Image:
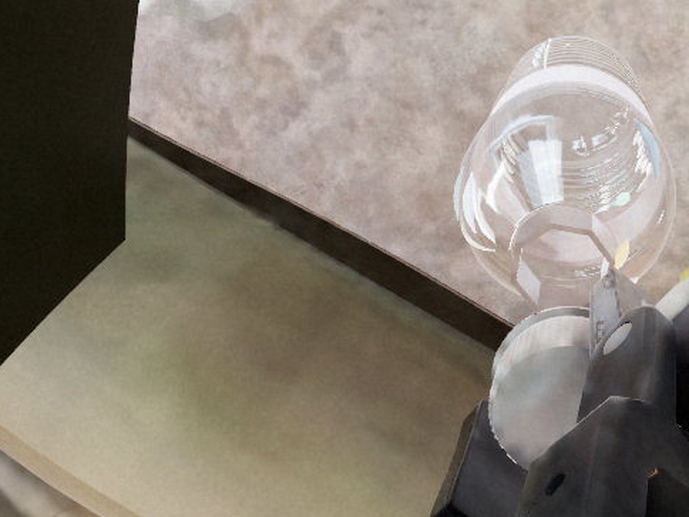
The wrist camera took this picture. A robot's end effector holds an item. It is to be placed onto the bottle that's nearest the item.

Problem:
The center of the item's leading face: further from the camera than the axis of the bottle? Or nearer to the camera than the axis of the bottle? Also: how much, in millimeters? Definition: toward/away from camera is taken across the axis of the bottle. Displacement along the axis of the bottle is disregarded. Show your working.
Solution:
Leading end at [569, 380], bottle at [562, 271]
Gap along the axis ≈ 30.7 mm
Pushed straight on, it lands at [572, 302]
Its miss has a component of 30.0 px further from the camera
Scale that way ≈ 3.82 px/mm
Offset = 30.0 / 3.82 = 7.9 mm
Answer: 7.9 mm further
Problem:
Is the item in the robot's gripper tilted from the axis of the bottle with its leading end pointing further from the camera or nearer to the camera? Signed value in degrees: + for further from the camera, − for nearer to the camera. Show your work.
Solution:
Leading end at [569, 380]
10 mm back along its center line: [569, 403]
If it were straight, that would be at [568, 412]
The difference has a component of 8.7 px nearer to the camera
At about 4.29 px/mm, that's 8.7 / 4.29 = 2.0 mm
Its back end leans asin(2.0 / 10) = 12° that way, so its leading end points further from the camera
Answer: 12
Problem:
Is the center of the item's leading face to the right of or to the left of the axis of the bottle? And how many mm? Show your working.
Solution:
Leading end at [569, 380], bottle at [562, 271]
Gap along the axis ≈ 30.7 mm
Pushed straight on, it lands at [572, 302]
Its miss has a component of 11.6 px to the right
Scale that way ≈ 4.34 px/mm
Offset = 11.6 / 4.34 = 2.7 mm
Answer: 2.7 mm right
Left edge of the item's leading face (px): [491, 376]
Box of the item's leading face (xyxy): [491, 305, 647, 448]
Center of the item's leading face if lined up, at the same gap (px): [557, 345]
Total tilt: 12 degrees
